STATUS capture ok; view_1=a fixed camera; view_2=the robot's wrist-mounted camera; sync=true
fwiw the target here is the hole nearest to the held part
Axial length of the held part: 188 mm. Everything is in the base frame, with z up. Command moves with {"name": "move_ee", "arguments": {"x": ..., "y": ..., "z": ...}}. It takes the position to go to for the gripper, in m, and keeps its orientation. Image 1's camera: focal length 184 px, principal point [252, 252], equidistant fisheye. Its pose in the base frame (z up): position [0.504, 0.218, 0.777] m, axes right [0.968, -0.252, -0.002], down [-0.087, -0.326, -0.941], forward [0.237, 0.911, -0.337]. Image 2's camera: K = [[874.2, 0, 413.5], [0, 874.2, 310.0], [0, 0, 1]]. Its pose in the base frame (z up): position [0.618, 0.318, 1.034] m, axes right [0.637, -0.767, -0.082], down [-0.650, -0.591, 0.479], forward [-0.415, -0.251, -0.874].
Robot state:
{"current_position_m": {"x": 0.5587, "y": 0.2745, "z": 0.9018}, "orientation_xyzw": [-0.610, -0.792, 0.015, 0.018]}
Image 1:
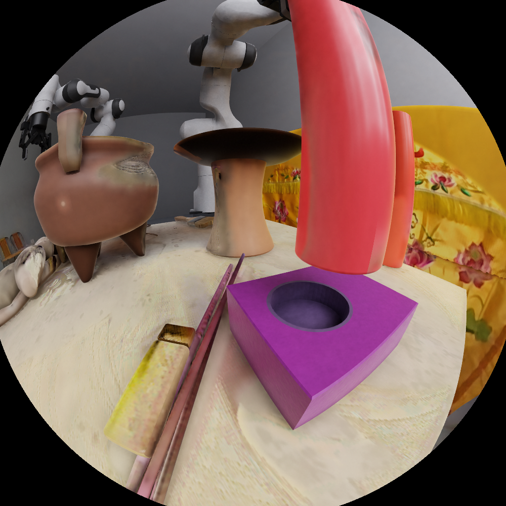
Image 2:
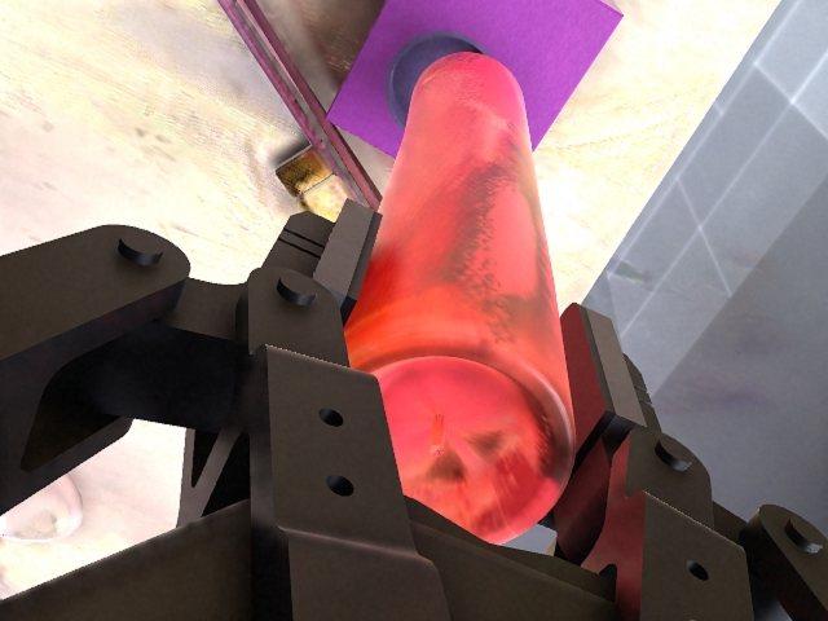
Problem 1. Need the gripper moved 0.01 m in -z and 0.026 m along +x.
{"name": "move_ee", "arguments": {"x": 0.5847, "y": 0.2745, "z": 0.8918}}
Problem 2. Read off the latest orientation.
[-0.610, -0.792, 0.015, 0.018]
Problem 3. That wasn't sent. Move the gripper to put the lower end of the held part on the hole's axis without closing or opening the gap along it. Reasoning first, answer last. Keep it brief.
Now at {"x": 0.5587, "y": 0.2745, "z": 0.9018}
Move by {"x": -0.0064, "y": 0.0063, "z": 0.0000}
x: 0.5587 - 0.0064 = 0.5523
y: 0.2745 + 0.0063 = 0.2808
z: 0.9018 + 0.0000 = 0.9018
So: {"name": "move_ee", "arguments": {"x": 0.5523, "y": 0.2808, "z": 0.9018}}
